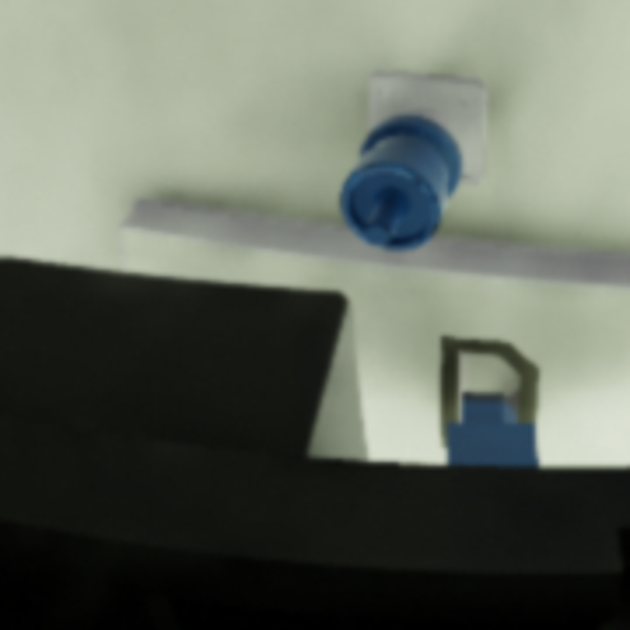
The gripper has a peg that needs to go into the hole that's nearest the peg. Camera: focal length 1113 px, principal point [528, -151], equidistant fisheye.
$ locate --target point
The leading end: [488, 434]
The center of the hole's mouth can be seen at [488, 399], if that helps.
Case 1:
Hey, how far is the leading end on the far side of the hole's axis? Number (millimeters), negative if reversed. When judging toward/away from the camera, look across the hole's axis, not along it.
-3.4
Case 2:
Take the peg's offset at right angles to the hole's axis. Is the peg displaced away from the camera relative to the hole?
No
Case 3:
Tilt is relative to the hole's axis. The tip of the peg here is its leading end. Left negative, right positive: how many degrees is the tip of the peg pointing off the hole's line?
-8°
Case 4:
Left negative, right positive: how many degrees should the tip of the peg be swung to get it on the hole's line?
8°
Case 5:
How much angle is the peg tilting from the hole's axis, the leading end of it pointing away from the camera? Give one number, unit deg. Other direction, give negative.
+3
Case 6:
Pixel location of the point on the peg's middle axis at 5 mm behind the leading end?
[488, 455]
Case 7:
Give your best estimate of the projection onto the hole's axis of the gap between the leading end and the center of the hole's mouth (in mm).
13.0
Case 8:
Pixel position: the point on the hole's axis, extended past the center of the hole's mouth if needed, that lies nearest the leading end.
[477, 449]
